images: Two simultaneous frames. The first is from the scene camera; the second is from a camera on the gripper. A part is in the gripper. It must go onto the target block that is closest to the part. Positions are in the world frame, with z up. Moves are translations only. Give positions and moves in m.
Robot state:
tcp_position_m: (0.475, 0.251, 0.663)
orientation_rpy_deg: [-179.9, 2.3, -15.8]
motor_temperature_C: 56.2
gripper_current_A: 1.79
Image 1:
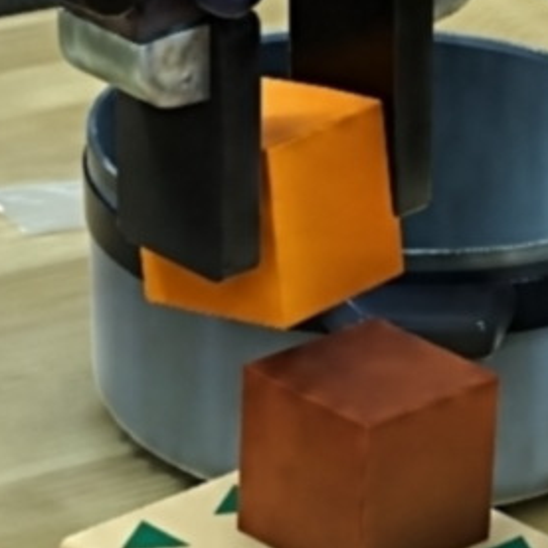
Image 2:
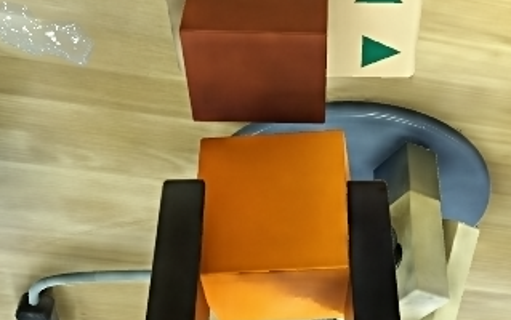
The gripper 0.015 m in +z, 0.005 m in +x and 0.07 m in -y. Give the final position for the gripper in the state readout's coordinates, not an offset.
(0.480, 0.181, 0.678)
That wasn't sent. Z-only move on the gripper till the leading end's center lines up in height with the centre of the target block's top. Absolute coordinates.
(0.475, 0.251, 0.655)
